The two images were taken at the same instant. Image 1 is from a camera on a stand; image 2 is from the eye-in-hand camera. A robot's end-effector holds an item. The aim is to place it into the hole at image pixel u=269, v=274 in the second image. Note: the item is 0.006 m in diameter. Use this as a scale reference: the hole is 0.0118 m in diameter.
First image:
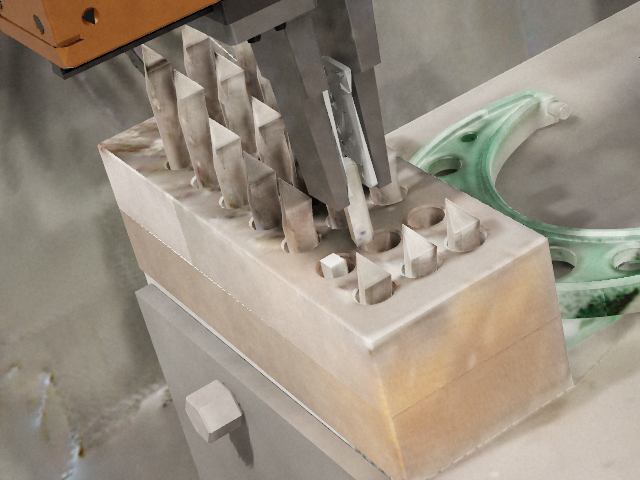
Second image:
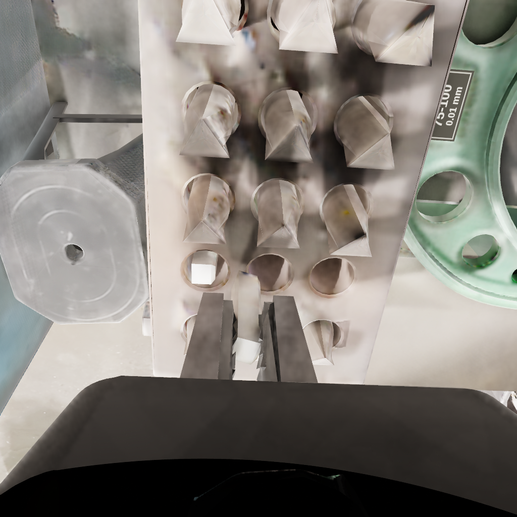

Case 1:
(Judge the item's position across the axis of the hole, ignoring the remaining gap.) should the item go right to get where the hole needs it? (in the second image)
yes
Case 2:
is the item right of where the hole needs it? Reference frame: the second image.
no
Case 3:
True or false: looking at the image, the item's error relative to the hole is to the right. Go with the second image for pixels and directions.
False
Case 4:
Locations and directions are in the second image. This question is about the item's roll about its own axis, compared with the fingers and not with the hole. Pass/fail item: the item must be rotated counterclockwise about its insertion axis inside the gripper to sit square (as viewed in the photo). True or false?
True
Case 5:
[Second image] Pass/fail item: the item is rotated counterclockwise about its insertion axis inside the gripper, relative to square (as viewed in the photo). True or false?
False
